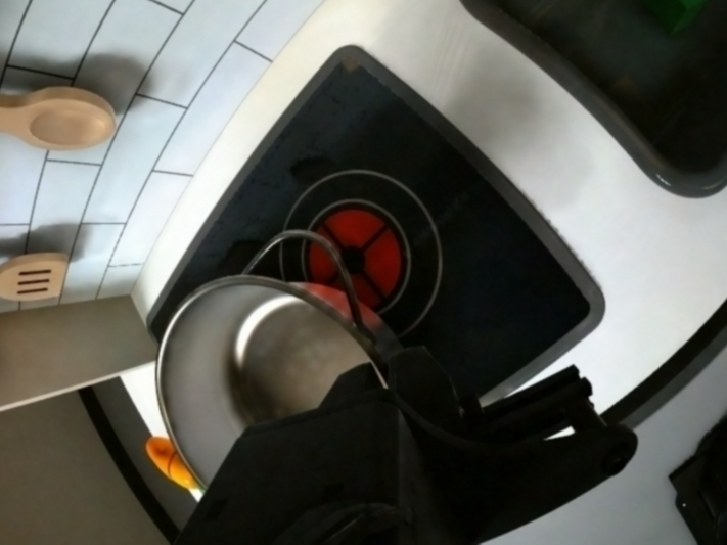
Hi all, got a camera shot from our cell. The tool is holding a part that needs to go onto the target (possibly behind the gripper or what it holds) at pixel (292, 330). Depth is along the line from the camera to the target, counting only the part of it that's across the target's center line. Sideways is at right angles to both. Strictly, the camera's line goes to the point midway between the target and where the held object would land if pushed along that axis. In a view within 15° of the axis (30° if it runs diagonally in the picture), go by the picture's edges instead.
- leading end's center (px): (314,386)
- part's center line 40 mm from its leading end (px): (272,417)
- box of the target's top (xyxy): [149, 53, 595, 502]
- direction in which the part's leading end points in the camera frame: [0.38, 0.00, 0.92]
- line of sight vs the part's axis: 34°
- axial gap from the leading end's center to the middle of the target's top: 18.3 mm
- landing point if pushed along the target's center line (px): (331,374)
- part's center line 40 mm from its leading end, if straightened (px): (265,420)

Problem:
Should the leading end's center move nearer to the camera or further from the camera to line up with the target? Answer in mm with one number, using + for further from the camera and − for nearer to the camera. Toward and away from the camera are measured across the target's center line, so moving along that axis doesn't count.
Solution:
8.4

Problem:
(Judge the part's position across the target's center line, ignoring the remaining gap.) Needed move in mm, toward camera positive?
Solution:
-8.4 mm

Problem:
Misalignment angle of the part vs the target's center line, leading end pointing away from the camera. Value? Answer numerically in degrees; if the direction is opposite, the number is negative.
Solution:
7

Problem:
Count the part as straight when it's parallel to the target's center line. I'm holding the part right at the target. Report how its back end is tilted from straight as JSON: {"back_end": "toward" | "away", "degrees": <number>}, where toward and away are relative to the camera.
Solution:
{"back_end": "toward", "degrees": 7}
